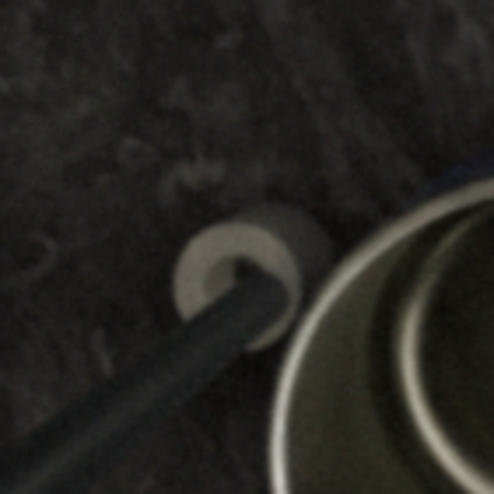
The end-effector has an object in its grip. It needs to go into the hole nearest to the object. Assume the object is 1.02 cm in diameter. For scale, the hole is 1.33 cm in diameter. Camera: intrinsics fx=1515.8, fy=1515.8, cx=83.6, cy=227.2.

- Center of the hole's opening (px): (236, 287)
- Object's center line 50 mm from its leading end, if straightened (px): (202, 346)
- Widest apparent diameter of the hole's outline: 67 px
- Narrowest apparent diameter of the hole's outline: 64 px
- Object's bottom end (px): (263, 297)
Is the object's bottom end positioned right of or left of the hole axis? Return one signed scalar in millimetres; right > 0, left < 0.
5.9
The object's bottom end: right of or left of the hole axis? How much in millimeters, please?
Right, 5.9 mm
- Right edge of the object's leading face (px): (289, 299)
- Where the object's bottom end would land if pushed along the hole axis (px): (265, 296)
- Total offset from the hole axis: 6.0 mm
